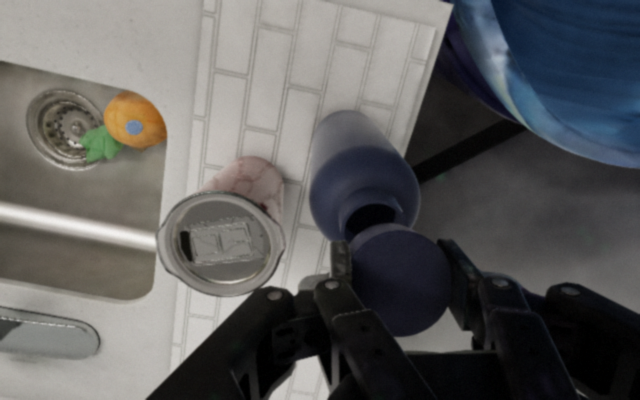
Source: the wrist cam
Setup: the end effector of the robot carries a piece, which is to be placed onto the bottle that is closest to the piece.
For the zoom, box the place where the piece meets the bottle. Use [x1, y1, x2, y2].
[290, 160, 470, 340]
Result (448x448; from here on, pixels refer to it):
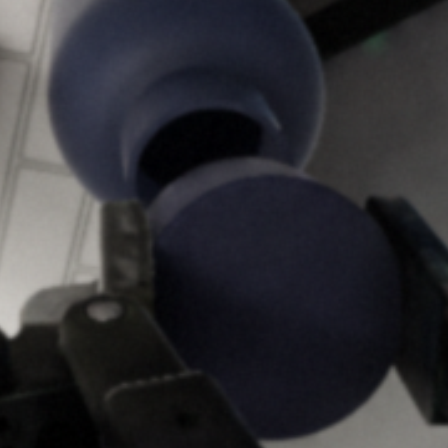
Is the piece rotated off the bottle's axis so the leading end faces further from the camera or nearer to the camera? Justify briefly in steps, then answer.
If it were straight, the piece would be seen about 33° from end-on
It's seen about 16° from end-on
Its tail end leans 33 - 16 = 17° nearer to the camera, so its leading end points further from the camera
Answer: further
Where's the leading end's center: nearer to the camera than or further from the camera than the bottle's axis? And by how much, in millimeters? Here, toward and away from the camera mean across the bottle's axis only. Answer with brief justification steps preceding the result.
Leading end at (242, 270), bottle at (210, 177)
Gap along the axis ≈ 34.2 mm
Pushed straight on, it lands at (215, 188)
Its miss has a component of 11.5 px further from the camera
Scale that way ≈ 4.12 px/mm
Offset = 11.5 / 4.12 = 2.8 mm
Answer: further, 2.8 mm
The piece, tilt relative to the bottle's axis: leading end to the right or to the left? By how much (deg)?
left, 5°
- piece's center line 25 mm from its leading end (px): (269, 306)
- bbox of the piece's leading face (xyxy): [128, 156, 357, 383]
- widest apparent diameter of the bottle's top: 170 px
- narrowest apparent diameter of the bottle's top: 150 px
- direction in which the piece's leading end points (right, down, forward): [0.00, -0.05, 1.00]
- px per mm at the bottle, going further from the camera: 4.1
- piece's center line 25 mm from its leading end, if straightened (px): (269, 352)
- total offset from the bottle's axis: 2.8 mm
